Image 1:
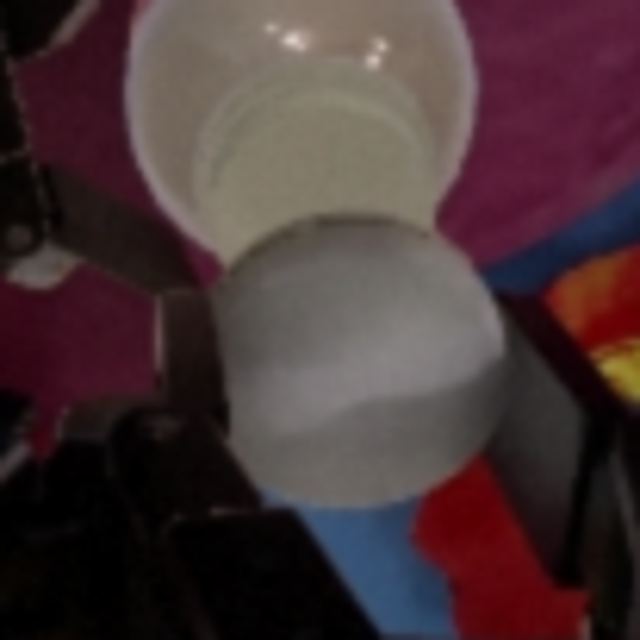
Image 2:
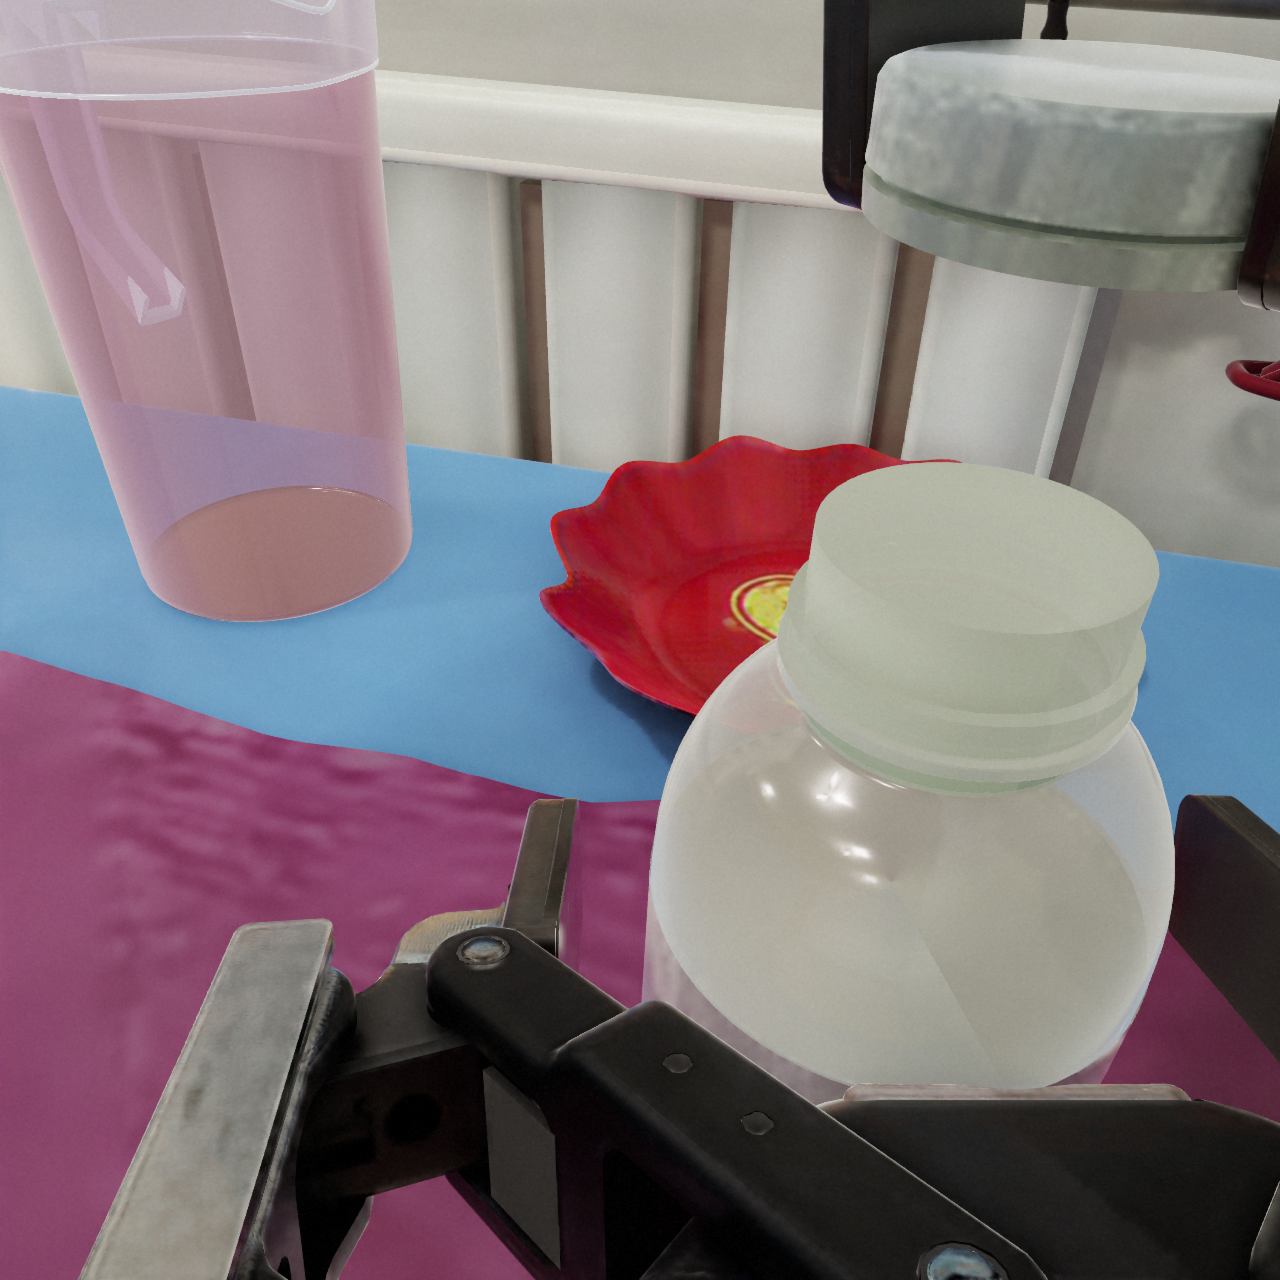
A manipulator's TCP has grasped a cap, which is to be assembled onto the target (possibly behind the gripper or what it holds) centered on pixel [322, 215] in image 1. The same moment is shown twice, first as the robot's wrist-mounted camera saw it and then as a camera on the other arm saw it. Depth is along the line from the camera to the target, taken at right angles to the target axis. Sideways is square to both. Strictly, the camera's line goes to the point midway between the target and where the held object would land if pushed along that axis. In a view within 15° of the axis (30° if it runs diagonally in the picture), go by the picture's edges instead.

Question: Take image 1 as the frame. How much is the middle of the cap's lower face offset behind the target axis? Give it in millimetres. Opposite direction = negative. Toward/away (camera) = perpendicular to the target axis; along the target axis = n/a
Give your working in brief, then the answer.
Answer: Image 1: leading end at [342, 342], target at [322, 215]
Image 2: leading end at [1083, 219], target at [981, 537]
Let g be the gap along the axis, d the offset away from image 1's camera, and s the offset to the right in image 1
s ≈ -1.6 mm
In image 1 it looks 17.1 mm out along the axis: 0.45 g + 0.89 d + 0.01 s = 17.1
In image 2 it looks 29.2 mm out along the axis: 0.88 g + 0.46 d + 0.12 s = 29.2
Solving: g = 31.7 mm, d = 3.2 mm
Answer: 3.2
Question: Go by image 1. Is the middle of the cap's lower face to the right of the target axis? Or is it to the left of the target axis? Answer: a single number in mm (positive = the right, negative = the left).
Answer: -1.6
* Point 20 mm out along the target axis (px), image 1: [338, 277]
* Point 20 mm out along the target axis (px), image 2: [1023, 353]
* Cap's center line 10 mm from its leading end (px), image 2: [1114, 95]
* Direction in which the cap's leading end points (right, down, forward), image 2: [-0.02, 0.81, 0.59]
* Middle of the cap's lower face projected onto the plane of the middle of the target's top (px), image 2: [1006, 529]
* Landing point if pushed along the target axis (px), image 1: [316, 235]
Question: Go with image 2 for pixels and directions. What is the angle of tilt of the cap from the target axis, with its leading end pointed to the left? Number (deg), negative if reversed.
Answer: 0
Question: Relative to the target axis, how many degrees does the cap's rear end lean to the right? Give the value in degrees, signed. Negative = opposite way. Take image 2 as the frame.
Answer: 0
